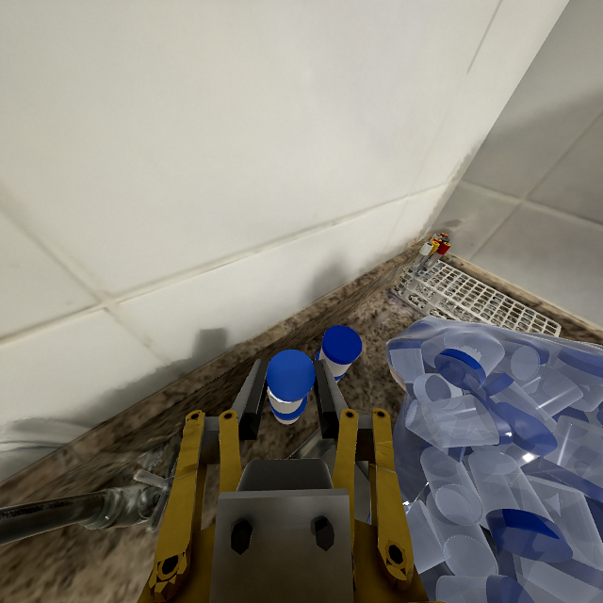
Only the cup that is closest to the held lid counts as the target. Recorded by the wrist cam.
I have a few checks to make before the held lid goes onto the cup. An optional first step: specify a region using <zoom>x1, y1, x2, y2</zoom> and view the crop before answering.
<zoom>240, 330, 340, 430</zoom>
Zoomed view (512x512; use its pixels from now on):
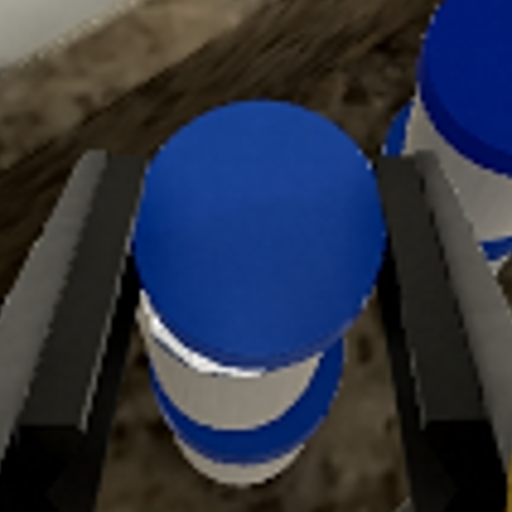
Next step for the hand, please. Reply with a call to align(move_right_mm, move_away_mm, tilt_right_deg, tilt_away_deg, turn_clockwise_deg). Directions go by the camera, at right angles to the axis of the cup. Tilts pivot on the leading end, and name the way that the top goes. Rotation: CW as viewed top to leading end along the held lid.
align(-3.4, -0.6, 1, 3, 0)
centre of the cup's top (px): (239, 256)
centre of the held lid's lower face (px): (259, 235)
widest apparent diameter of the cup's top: 209 px
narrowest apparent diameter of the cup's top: 201 px
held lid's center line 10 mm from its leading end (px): (260, 218)
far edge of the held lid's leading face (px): (267, 119)
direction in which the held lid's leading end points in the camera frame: [-0.05, 0.61, 0.79]
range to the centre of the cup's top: 20.9 cm
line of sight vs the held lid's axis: 17 deg
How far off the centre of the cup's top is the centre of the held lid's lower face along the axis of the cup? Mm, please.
Hard to tell from this far: about 7 to 29 mm. A closer look would help.
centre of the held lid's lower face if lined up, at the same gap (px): (240, 238)
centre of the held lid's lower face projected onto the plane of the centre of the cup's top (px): (257, 254)
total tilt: 3 deg
